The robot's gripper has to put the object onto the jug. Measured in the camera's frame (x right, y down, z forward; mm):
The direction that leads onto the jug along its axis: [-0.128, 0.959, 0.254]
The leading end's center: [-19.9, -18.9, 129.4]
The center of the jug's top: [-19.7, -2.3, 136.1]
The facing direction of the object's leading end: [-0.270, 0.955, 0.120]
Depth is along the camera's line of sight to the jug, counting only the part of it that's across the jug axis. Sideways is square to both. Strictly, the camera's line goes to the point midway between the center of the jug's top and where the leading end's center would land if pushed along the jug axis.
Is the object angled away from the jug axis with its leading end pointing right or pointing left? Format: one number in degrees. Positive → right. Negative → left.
-9

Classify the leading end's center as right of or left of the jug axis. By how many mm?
2.8 mm left

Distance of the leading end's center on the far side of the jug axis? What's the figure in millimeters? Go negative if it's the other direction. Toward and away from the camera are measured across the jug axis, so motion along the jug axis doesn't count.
-1.9

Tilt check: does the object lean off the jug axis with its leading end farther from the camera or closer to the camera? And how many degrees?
6° closer
